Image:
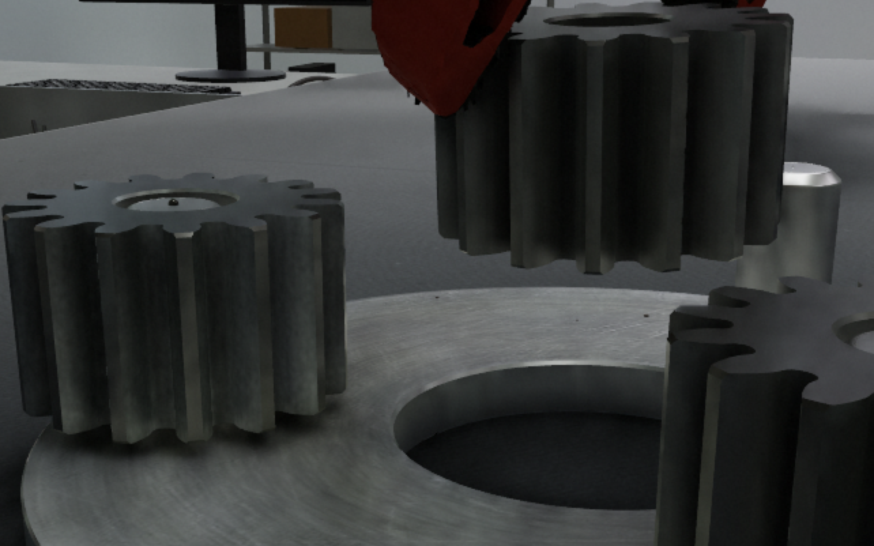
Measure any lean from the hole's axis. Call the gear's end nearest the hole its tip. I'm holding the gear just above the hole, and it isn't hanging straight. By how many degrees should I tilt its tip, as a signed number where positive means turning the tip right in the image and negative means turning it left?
-2°
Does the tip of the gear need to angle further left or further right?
Further left
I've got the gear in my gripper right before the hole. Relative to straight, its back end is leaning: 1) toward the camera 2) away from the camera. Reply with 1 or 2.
1
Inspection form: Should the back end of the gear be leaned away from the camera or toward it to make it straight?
The back end should be leaned 4° away from the camera.
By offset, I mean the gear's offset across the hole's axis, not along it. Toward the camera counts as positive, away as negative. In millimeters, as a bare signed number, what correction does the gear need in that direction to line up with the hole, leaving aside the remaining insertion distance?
8.6
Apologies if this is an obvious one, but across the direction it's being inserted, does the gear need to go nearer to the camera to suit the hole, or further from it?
nearer
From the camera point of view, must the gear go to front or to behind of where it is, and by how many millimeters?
To front, 8.6 mm
